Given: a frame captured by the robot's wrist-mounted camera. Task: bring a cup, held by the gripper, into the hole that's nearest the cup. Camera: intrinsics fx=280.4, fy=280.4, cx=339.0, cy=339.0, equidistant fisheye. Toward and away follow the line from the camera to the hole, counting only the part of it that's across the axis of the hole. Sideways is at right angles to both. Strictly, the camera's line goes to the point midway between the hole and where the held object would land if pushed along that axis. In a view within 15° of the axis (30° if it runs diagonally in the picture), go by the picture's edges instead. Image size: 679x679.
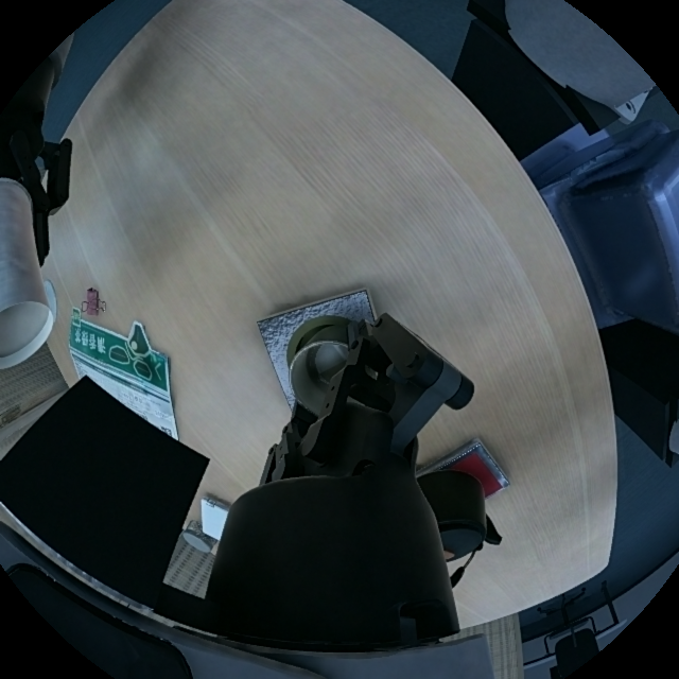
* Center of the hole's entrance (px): [331, 361]
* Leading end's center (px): [342, 360]
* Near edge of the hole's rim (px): [347, 328]
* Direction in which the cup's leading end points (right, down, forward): [0.18, -0.30, 0.93]
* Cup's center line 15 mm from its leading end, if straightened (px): [338, 368]
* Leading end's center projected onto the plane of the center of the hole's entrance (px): [342, 359]
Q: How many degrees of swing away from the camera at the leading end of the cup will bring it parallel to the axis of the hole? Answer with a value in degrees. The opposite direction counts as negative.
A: 1
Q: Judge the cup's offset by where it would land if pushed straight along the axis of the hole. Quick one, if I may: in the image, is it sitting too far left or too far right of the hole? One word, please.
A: right
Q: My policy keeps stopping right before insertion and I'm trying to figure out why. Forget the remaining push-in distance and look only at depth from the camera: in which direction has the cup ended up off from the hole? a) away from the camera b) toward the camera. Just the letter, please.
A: b
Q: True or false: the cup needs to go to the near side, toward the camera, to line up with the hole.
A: False
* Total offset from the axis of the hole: 8.9 mm
